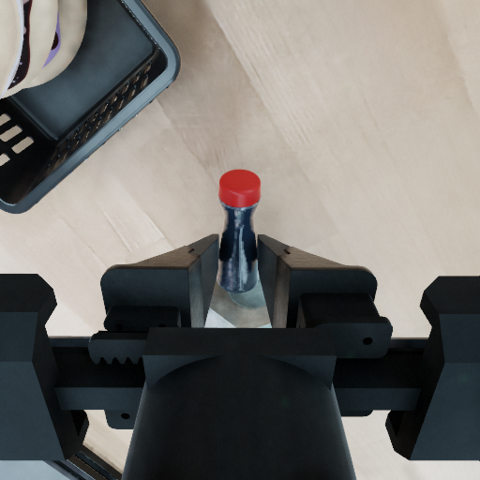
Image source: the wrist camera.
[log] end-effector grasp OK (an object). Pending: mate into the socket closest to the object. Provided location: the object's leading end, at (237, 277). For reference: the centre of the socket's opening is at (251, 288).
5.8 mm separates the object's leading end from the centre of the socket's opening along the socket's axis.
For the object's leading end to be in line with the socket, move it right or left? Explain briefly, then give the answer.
Leading end at (237, 277), socket at (251, 288)
Gap along the axis ≈ 5.8 mm
Pushed straight in, it lands at (237, 284)
Its miss has a component of 13.7 px left
Scale that way ≈ 1.86 px/mm
Offset = 13.7 / 1.86 = 7.4 mm
So: Right

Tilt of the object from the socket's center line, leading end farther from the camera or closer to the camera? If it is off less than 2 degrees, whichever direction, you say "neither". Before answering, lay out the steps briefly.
Leading end at (237, 277)
50 mm back along its center line: (239, 203)
If it were straight, that would be at (237, 209)
The difference has a component of 5.8 px farther from the camera
At about 1.55 px/mm, that's 5.8 / 1.55 = 3.7 mm
Its tail end leans asin(3.7 / 50) = 4° that way, so its leading end points closer to the camera
So: Closer

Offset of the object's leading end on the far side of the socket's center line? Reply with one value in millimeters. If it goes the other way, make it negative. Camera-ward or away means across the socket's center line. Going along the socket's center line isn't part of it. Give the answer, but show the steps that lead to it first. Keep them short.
Leading end at (237, 277), socket at (251, 288)
Gap along the axis ≈ 5.8 mm
Pushed straight in, it lands at (237, 284)
Its miss has a component of 3.8 px farther from the camera
Scale that way ≈ 1.52 px/mm
Offset = 3.8 / 1.52 = 2.5 mm
So: 2.5

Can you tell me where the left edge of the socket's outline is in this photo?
(227, 287)

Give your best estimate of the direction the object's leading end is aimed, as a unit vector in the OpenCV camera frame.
[-0.02, 0.72, 0.69]
